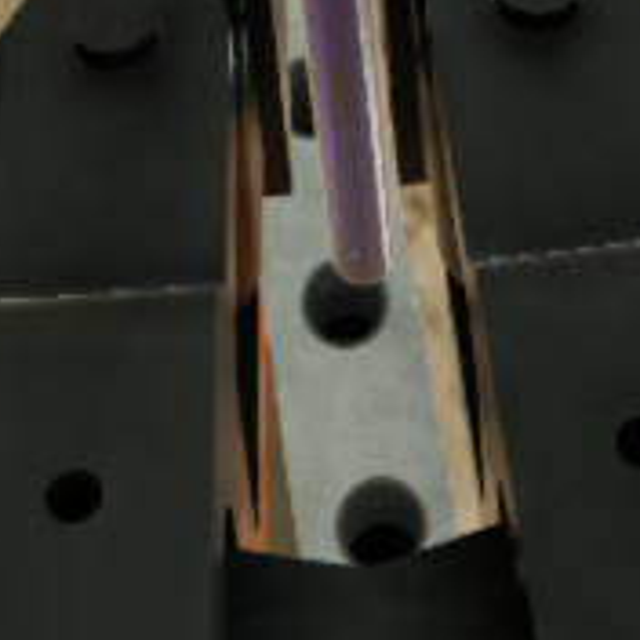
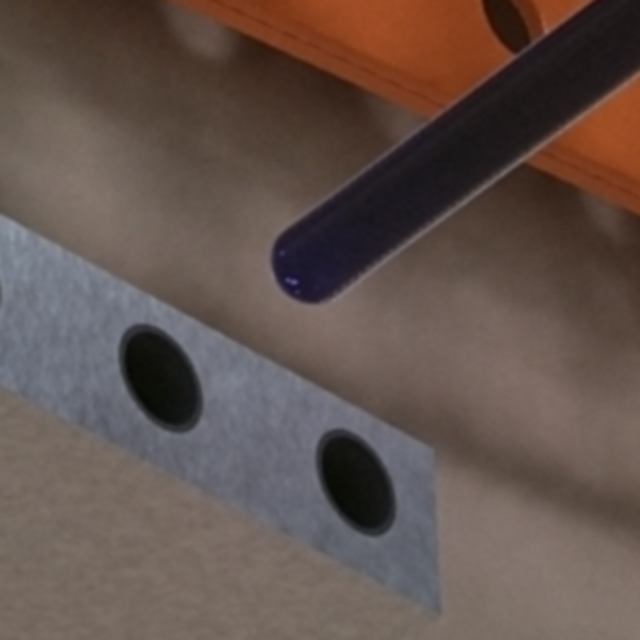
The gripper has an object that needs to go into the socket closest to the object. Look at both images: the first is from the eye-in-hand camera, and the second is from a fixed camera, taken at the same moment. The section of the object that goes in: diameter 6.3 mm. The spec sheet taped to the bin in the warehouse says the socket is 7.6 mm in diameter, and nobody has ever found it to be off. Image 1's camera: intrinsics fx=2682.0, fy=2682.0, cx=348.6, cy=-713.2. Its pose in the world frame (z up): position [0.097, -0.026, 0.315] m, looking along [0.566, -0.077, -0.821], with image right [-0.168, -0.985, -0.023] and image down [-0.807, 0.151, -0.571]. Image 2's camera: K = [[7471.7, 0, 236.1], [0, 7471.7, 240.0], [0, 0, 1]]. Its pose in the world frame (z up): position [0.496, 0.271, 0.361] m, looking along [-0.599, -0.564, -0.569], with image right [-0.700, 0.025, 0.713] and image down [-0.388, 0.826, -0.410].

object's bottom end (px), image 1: [364, 262]
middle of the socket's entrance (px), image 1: [345, 302]
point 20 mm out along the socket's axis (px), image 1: [339, 246]
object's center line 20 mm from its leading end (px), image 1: [355, 170]
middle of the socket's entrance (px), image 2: [160, 378]
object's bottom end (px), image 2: [286, 281]
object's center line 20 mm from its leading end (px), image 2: [459, 152]
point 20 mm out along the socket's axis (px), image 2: [357, 267]
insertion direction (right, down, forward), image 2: [-0.71, 0.41, 0.57]
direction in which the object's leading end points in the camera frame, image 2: [-0.61, 0.46, 0.65]
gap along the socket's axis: 13.1 mm
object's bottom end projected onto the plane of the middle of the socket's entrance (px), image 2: [160, 353]
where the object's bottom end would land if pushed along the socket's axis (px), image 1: [367, 297]

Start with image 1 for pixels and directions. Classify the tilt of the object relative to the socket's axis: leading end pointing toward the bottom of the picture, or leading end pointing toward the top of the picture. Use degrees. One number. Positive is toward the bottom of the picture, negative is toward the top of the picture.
8

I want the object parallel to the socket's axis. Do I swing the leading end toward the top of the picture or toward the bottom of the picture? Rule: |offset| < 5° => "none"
up

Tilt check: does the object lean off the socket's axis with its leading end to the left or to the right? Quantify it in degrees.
1° right

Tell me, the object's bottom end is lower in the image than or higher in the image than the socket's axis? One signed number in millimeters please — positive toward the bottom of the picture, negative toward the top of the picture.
-0.4

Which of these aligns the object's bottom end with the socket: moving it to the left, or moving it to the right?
left

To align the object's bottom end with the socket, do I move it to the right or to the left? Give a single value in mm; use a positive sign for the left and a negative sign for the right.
2.2

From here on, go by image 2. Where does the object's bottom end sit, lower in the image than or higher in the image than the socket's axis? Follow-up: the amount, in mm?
1.7 mm higher

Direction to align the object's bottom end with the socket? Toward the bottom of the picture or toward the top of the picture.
down
